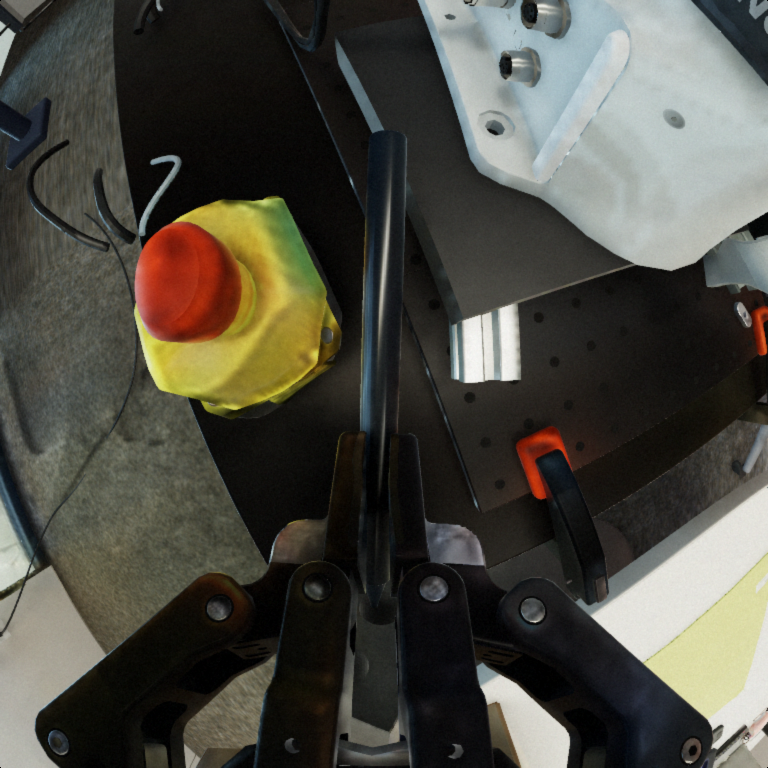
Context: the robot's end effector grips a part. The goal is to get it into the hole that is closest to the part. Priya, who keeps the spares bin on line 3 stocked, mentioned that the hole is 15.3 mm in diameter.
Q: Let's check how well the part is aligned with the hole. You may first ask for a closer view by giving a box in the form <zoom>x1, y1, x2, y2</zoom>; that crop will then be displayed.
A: <zoom>320, 550, 440, 670</zoom>
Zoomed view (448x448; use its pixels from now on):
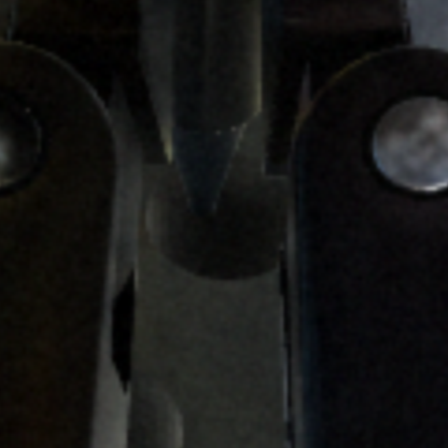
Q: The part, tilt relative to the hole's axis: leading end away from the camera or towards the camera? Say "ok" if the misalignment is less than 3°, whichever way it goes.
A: towards
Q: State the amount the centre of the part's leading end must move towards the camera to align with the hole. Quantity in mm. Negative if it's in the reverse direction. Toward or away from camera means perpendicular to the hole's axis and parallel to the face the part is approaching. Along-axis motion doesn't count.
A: -1.8
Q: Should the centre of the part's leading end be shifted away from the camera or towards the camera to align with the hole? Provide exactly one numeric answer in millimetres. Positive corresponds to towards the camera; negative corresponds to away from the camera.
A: -1.8
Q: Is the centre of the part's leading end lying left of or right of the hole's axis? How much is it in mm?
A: 2.4 mm left
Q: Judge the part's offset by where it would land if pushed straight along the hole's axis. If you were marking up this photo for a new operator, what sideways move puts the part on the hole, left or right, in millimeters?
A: Right, 2.4 mm
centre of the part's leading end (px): [202, 211]
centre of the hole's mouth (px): [227, 214]
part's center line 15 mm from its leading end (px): [205, 93]
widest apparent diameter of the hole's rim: 164 px
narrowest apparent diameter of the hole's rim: 126 px
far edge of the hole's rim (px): [228, 152]
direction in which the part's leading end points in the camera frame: [-0.03, 0.98, 0.20]
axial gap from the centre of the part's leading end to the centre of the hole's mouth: 3.1 mm
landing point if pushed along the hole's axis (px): [201, 229]
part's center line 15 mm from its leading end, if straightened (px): [203, 113]
